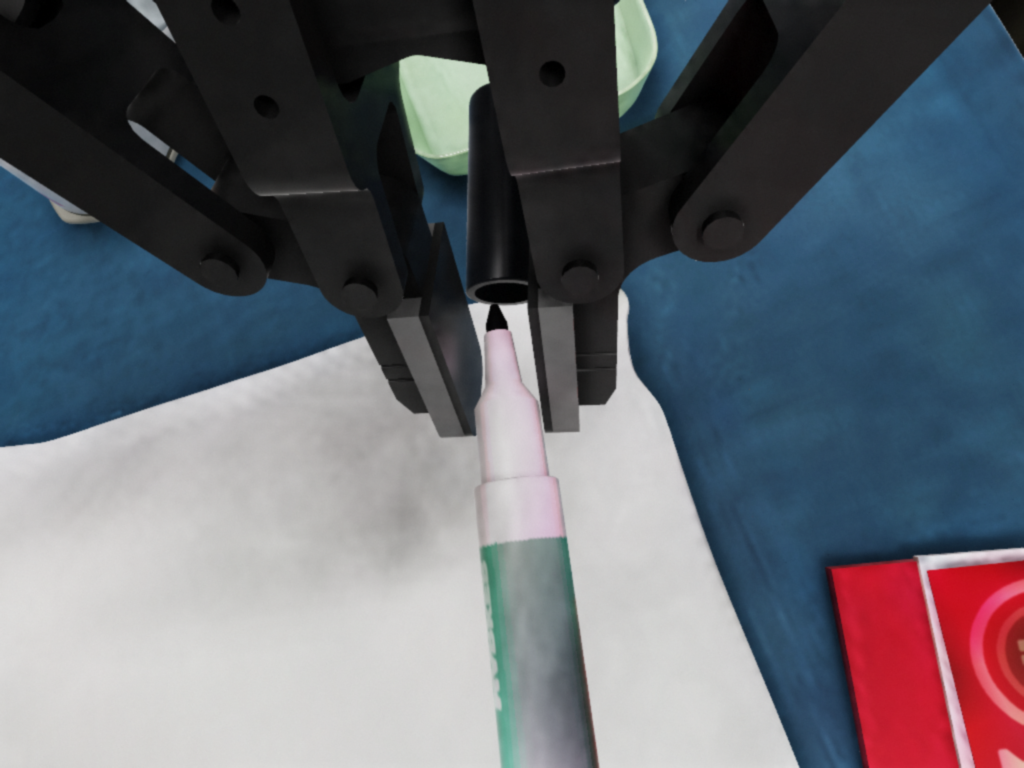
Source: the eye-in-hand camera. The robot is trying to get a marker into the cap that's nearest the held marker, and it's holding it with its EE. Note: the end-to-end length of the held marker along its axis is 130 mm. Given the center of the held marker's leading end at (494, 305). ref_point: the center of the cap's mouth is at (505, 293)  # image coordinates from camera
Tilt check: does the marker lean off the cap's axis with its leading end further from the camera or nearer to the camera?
further
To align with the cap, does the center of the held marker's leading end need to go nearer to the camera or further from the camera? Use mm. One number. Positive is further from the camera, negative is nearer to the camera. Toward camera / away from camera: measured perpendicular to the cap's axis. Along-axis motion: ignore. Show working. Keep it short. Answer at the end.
Leading end at (494, 305), cap at (505, 293)
Gap along the axis ≈ 4.5 mm
Pushed straight in, it lands at (494, 283)
Its miss has a component of 10.5 px nearer to the camera
Scale that way ≈ 1.76 px/mm
Offset = 10.5 / 1.76 = 6.0 mm
Answer: 6.0
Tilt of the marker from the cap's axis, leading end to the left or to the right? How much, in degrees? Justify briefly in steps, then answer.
Leading end at (494, 305)
50 mm back along its center line: (527, 580)
If it were straight, that would be at (498, 580)
The difference has a component of 28.6 px to the right
At about 5.9 px/mm, that's 28.6 / 5.9 = 4.8 mm
Its tail end leans asin(4.8 / 50) = 6° that way, so its leading end points to the left
Answer: 6° left
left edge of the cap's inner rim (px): (474, 293)
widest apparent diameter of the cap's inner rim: 62 px
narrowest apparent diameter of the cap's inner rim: 21 px
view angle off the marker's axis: 65°
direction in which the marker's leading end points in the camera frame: [-0.12, -0.94, 0.31]
